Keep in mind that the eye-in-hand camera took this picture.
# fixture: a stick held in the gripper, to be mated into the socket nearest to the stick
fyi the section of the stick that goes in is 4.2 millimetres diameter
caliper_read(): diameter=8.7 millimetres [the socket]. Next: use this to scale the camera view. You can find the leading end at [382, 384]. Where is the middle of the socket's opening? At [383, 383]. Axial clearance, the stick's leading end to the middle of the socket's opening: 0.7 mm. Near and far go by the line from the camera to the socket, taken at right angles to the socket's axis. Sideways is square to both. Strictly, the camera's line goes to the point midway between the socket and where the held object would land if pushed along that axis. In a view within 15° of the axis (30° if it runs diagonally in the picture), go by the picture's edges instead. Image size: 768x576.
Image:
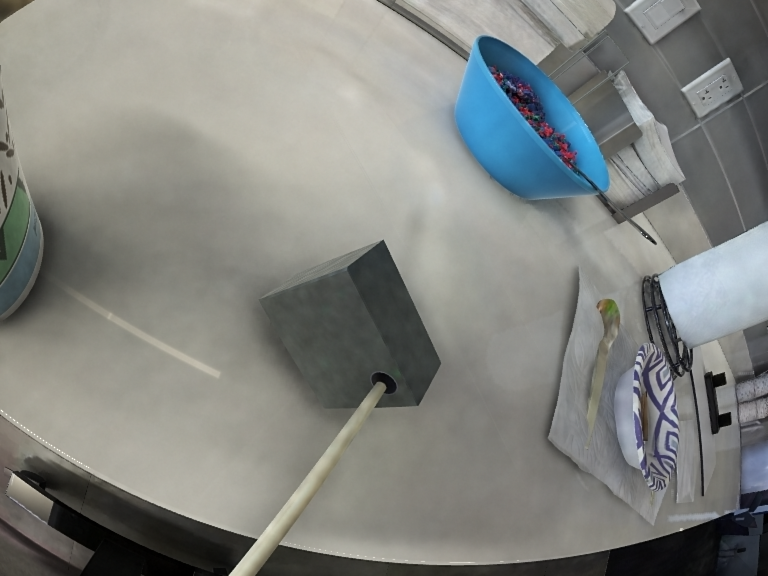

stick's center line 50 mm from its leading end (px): [285, 518]
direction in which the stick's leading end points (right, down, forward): [0.49, -0.57, 0.66]
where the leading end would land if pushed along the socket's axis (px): [383, 382]
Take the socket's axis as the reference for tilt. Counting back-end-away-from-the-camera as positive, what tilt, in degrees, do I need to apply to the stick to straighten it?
-11 degrees
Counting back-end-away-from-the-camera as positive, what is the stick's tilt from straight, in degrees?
11 degrees
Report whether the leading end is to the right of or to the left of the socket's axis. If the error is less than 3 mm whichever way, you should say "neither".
neither
